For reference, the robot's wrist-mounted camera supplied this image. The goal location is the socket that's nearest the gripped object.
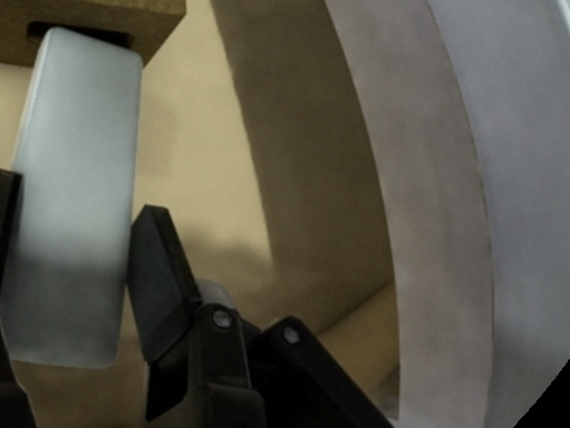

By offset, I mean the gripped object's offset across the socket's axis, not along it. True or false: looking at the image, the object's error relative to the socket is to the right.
True

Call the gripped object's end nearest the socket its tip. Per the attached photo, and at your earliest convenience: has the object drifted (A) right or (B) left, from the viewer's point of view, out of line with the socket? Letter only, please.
A

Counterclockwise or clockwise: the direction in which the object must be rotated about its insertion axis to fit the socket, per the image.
counterclockwise

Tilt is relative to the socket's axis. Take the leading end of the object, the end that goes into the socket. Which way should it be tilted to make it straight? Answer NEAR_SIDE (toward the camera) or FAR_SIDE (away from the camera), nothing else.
NEAR_SIDE

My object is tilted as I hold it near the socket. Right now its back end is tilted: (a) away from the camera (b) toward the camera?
b

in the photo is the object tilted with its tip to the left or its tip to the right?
right

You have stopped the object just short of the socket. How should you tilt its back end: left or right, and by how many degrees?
Right, 4°
